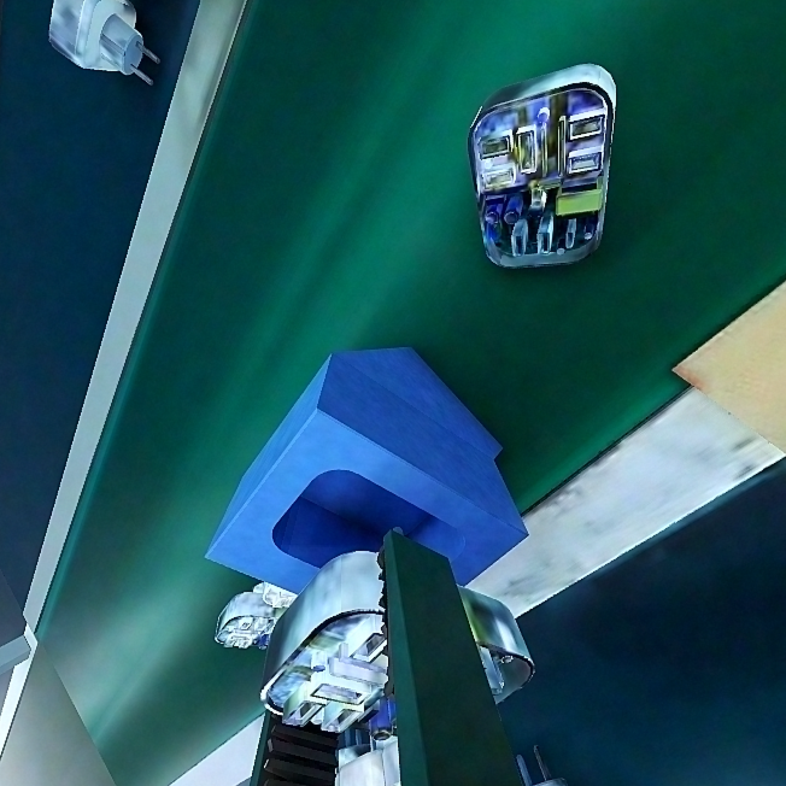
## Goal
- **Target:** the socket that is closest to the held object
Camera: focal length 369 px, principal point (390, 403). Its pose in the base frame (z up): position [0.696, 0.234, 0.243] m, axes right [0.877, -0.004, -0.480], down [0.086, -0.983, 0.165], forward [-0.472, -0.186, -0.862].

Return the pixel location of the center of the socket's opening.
(370, 541)
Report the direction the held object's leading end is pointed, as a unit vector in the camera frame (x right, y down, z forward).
[-0.12, -0.46, 0.88]
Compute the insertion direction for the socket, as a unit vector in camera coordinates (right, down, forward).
[-0.04, -0.47, 0.88]
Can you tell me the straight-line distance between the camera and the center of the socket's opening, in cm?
18.3 cm
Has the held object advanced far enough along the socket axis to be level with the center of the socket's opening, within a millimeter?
Yes
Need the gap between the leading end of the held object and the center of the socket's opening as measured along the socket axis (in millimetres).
0.9 mm
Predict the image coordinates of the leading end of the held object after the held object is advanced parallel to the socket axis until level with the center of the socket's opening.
(384, 540)
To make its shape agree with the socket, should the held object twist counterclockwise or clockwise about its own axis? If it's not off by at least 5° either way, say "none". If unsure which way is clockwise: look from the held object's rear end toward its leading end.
none
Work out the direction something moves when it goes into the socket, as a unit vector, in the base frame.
[-0.49, 0.30, -0.82]
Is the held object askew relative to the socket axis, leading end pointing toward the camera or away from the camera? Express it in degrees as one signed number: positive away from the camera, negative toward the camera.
+1
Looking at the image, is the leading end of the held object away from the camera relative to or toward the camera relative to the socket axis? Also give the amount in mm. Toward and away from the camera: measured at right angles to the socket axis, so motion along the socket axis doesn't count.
Toward, 0.4 mm
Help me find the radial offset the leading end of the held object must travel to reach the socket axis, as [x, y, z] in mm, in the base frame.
[-5.7, -0.4, 3.3]
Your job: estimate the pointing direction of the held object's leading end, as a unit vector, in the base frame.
[-0.56, 0.29, -0.77]
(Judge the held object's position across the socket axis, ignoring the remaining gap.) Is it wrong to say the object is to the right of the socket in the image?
No
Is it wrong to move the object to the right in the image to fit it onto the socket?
Yes
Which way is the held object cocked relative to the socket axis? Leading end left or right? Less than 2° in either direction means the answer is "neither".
Left
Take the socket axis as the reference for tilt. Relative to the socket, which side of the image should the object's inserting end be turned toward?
Right
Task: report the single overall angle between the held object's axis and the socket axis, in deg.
5°
